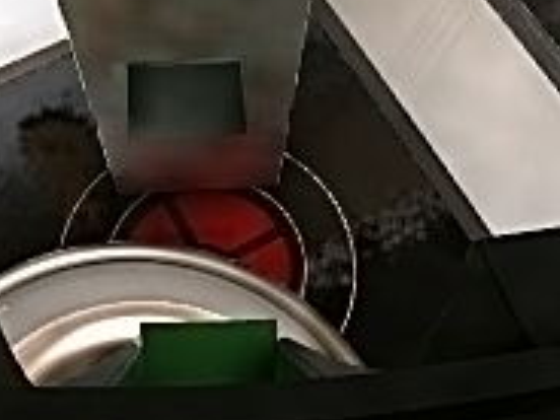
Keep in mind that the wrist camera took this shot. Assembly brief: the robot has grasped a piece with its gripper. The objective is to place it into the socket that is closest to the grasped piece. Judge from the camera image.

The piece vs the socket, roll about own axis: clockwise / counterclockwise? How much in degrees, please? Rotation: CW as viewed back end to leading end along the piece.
clockwise, 8°
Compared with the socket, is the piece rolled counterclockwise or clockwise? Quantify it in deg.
clockwise, 8°
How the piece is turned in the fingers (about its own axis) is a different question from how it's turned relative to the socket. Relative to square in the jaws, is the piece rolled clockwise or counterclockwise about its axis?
clockwise
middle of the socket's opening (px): (184, 102)
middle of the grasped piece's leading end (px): (198, 335)
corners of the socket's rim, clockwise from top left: (110, 63), (251, 55), (246, 133), (128, 140)
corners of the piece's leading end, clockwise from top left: (140, 321), (276, 318), (243, 345), (132, 347)
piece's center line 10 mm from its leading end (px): (199, 380)
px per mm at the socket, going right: 4.1
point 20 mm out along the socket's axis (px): (188, 179)
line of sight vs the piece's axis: 82°
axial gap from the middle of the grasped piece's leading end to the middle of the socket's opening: 57 mm
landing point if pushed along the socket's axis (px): (185, 102)
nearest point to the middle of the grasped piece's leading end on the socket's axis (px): (196, 335)
